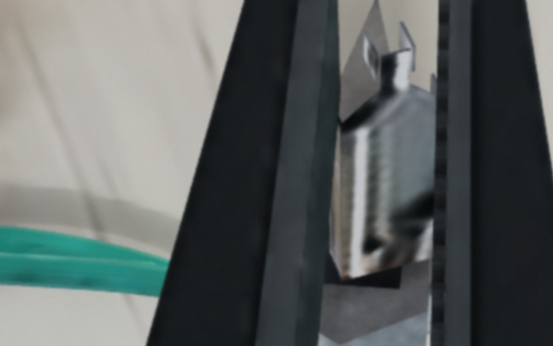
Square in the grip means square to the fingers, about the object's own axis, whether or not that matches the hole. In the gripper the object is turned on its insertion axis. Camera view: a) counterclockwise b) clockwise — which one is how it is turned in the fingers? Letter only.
a

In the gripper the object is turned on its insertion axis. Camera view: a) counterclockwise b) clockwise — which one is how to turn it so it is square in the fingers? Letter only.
b

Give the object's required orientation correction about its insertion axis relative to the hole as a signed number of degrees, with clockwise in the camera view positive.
23°

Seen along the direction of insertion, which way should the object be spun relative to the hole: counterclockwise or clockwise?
It should be spun clockwise.

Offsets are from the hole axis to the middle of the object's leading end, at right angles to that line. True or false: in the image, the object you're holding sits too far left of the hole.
False

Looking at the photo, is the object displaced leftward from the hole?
No
